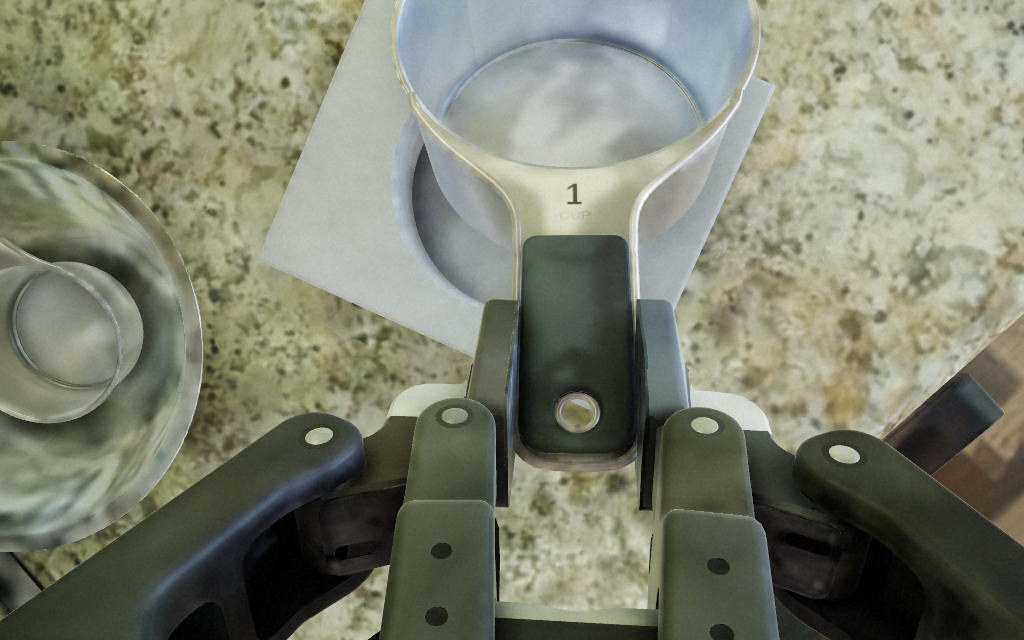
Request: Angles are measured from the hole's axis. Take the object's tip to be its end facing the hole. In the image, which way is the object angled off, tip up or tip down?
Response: Tip down
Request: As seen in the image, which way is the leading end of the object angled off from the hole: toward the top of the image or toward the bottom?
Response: bottom
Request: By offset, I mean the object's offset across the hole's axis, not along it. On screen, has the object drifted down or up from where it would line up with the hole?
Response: Up
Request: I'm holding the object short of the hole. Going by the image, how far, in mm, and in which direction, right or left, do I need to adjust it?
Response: 16 mm, left
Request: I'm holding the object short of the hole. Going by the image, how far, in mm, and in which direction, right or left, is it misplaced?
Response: 16 mm, right
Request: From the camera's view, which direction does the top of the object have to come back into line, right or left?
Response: Left
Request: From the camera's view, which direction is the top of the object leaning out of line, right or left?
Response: Right
